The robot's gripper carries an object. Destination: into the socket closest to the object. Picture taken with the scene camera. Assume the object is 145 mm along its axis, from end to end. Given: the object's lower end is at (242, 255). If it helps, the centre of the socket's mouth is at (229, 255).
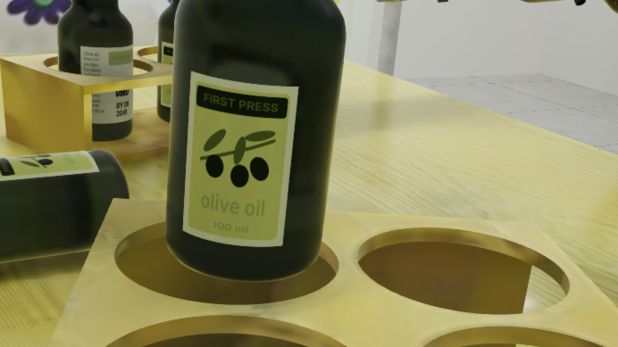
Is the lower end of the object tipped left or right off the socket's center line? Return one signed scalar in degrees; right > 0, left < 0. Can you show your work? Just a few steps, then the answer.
Lower end at (242, 255)
50 mm back along its center line: (256, 94)
If it were straight, that would be at (252, 93)
The difference has a component of 3.8 px right
At about 3.56 px/mm, that's 3.8 / 3.56 = 1.1 mm
Its rear end leans asin(1.1 / 50) = 1° that way, so its lower end points left
Final answer: -1

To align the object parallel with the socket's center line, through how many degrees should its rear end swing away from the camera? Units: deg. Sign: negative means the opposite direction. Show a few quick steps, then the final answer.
If it were straight, the object would be seen about 67° from end-on
It's seen about 66° from end-on
Its rear end leans 67 - 66 = 1° closer to the camera, so its lower end points farther from the camera
Final answer: 1

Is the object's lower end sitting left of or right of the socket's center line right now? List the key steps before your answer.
Lower end at (242, 255), socket at (229, 255)
Gap along the axis ≈ 2.8 mm
Pushed straight in, it lands at (242, 263)
Its miss has a component of 13.8 px right
Scale that way ≈ 3.26 px/mm
Offset = 13.8 / 3.26 = 4.2 mm
Final answer: right

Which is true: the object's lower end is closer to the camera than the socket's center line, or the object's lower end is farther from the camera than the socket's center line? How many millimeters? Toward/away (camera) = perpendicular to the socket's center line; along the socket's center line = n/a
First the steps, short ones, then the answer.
Lower end at (242, 255), socket at (229, 255)
Gap along the axis ≈ 2.8 mm
Pushed straight in, it lands at (242, 263)
Its miss has a component of 6.8 px closer to the camera
Scale that way ≈ 1.28 px/mm
Offset = 6.8 / 1.28 = 5.3 mm
Final answer: closer, 5.3 mm
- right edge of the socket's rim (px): (339, 261)
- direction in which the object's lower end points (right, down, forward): [-0.13, 0.91, 0.39]
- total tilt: 1°
